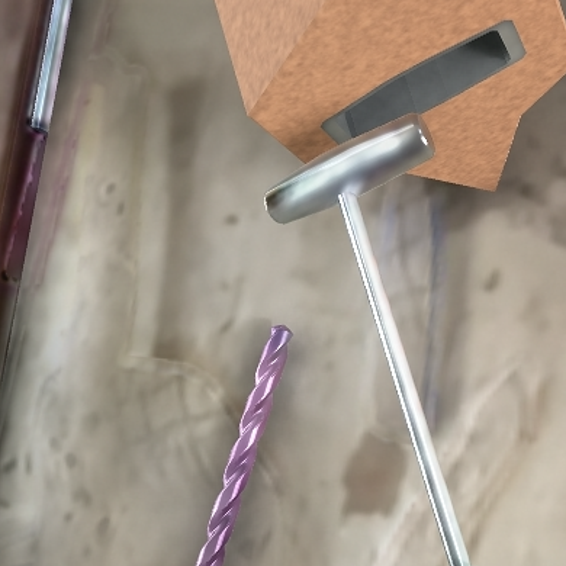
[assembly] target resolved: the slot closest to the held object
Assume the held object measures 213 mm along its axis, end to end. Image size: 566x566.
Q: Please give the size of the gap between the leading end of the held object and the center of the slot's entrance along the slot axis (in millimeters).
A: 14.4
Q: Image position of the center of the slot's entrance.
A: (421, 89)
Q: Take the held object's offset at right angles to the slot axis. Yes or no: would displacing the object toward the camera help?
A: No
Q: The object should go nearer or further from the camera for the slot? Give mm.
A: Further, 10.5 mm.
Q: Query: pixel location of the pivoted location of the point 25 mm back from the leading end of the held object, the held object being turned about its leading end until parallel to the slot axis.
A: (371, 251)
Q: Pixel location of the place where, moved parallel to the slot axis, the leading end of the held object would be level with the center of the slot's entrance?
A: (322, 93)
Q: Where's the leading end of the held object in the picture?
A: (340, 149)
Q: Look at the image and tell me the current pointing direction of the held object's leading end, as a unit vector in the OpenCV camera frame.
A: [-0.30, -0.93, 0.22]
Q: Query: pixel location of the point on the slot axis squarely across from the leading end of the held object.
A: (440, 142)
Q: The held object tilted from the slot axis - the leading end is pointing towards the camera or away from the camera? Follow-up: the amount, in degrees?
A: 1° towards
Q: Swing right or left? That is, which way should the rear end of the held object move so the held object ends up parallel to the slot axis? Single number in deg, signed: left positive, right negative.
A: 0
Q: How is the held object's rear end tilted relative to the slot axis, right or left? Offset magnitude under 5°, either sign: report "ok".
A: ok
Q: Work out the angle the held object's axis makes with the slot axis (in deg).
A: 1
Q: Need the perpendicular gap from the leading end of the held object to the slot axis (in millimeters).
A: 23.9
